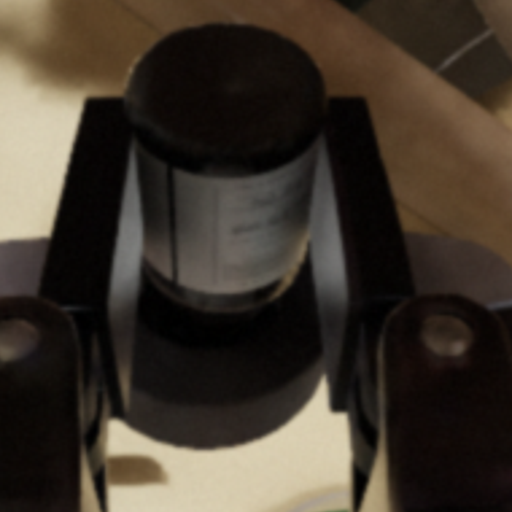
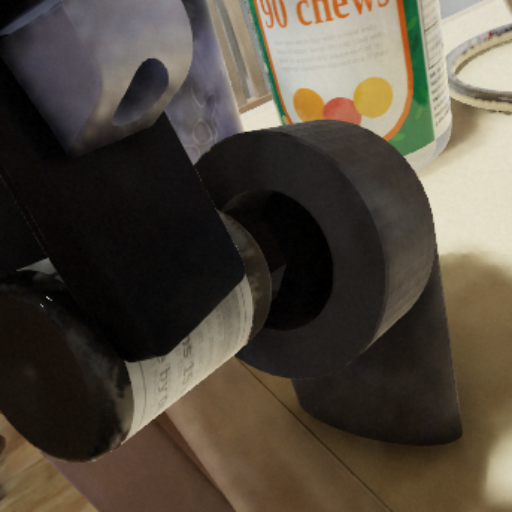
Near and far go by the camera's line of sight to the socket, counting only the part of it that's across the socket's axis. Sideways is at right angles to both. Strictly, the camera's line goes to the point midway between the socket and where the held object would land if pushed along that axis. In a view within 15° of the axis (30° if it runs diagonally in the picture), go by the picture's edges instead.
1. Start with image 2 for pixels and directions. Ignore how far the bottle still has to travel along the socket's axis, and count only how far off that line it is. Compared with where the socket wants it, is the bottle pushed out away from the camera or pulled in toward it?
Pushed out
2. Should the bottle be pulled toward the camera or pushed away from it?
pulled
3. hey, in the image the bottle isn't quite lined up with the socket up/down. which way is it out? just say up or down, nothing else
up
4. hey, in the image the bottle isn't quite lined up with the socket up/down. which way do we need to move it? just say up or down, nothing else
down
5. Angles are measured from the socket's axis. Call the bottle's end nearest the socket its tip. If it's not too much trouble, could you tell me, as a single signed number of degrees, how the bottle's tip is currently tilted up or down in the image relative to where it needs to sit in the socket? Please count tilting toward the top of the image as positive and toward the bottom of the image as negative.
+4°
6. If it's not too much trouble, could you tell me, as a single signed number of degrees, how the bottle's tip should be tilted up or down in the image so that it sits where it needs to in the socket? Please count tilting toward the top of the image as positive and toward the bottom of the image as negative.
-4°
